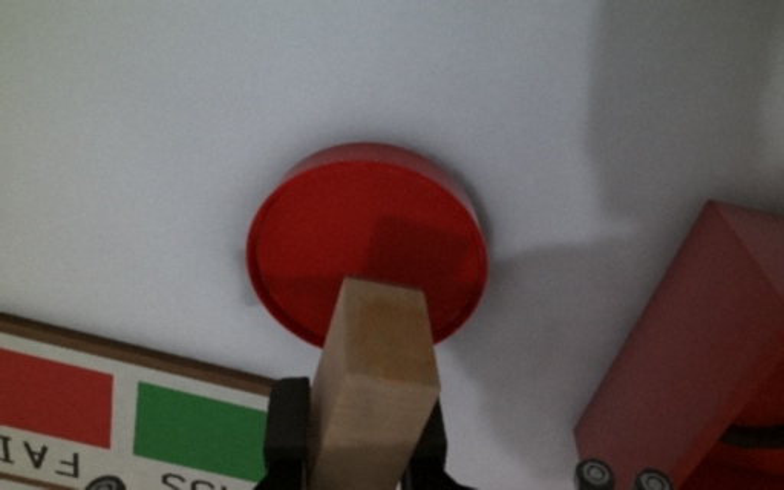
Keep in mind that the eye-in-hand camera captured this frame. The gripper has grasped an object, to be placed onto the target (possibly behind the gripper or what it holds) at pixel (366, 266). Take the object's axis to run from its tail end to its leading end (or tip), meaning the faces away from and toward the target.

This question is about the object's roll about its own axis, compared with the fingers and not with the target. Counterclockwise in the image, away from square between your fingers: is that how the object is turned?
No
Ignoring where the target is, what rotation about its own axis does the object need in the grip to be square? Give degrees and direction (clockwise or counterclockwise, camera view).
13° counterclockwise
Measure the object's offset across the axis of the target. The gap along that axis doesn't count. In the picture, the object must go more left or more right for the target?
More left
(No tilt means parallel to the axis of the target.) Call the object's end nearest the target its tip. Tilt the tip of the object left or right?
Right
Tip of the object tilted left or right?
Left
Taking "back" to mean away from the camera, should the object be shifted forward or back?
forward
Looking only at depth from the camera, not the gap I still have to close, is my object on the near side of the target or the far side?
It's on the far side.
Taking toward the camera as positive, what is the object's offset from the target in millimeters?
-4.4 mm
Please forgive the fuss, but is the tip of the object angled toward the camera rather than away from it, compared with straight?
No
